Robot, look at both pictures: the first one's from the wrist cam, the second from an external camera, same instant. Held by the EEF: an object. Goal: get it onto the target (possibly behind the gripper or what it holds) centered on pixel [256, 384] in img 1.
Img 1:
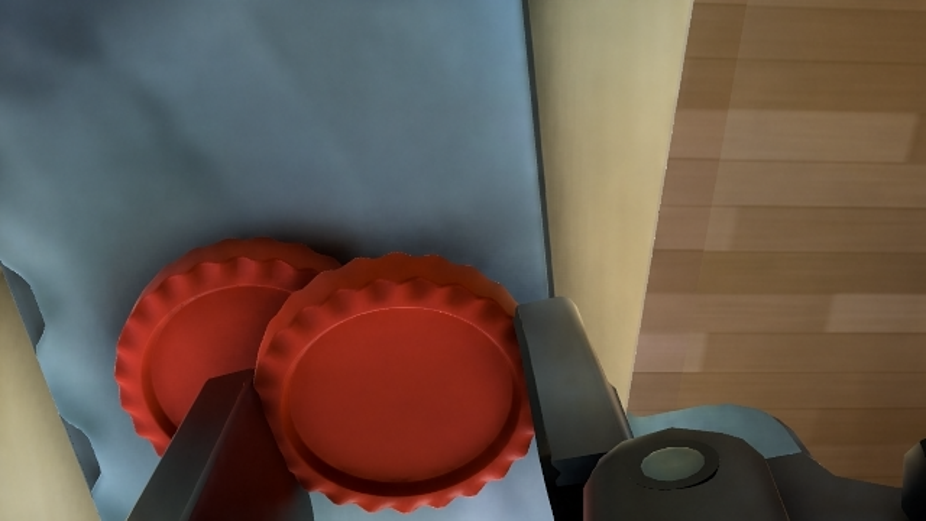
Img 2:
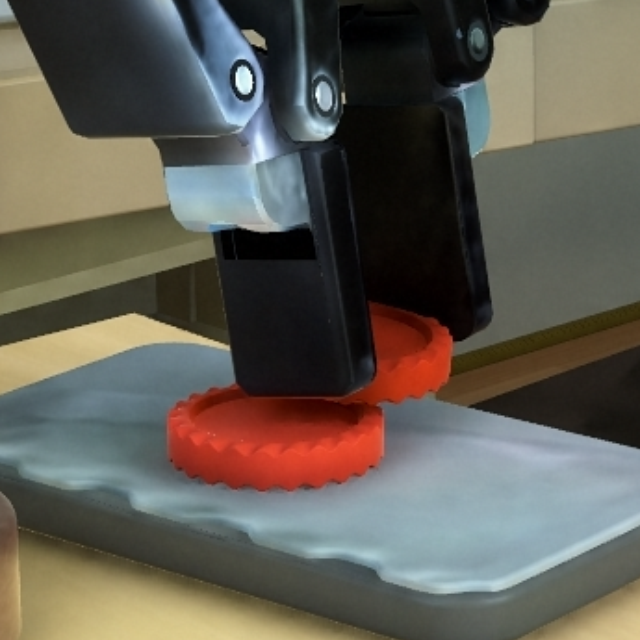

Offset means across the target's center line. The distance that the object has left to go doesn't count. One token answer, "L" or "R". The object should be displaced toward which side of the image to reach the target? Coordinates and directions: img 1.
L
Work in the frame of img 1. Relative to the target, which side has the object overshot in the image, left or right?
Right
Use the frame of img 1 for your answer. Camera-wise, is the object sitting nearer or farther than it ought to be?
nearer
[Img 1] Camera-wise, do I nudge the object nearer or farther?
farther
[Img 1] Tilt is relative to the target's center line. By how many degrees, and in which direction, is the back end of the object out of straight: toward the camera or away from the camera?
4°, away from the camera
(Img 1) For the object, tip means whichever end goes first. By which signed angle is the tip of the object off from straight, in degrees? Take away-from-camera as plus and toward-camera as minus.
-4°
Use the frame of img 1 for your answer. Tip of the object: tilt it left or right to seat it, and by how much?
Right by 2°
